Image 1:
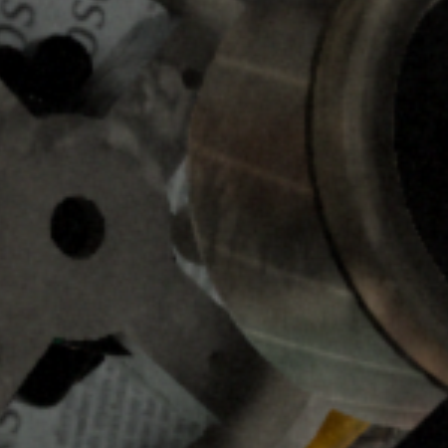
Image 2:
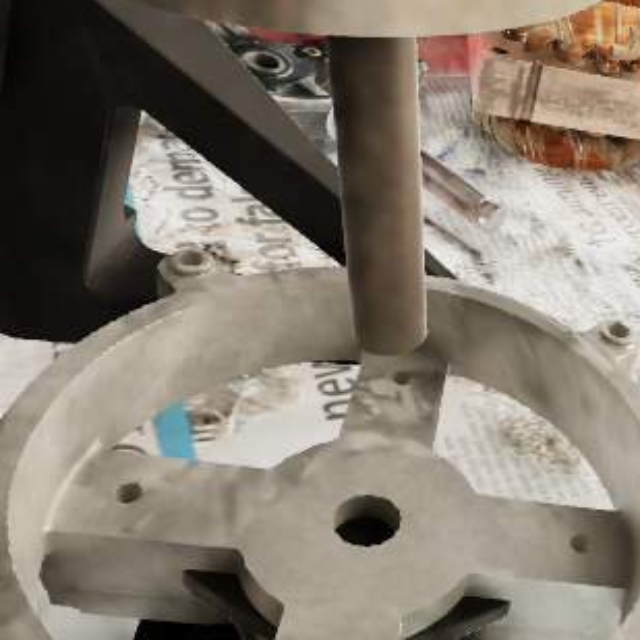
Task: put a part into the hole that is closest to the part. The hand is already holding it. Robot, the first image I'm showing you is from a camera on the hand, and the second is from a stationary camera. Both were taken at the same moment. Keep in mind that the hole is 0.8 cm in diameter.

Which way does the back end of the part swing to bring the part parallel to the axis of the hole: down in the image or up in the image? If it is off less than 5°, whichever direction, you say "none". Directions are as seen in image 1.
Down

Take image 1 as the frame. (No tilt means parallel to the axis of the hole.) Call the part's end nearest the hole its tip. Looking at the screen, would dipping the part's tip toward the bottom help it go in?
No

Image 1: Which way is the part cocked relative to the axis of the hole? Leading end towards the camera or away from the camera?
Away

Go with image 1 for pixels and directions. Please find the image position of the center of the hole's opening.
(77, 227)

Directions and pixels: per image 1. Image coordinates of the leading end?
(201, 233)

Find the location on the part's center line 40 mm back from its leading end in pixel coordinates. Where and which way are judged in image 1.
(385, 194)

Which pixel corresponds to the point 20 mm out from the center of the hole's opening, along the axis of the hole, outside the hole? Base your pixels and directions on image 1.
(156, 232)

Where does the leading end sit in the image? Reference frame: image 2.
(390, 333)

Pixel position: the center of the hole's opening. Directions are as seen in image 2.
(367, 519)

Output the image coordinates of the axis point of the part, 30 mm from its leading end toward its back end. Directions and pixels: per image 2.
(374, 74)

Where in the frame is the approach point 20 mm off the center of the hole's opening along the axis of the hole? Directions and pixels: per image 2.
(383, 404)

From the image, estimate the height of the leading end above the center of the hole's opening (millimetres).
30 mm

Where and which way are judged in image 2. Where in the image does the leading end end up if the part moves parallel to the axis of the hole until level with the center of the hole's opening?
(364, 519)

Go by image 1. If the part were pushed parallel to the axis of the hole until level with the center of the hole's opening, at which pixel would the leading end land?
(75, 225)
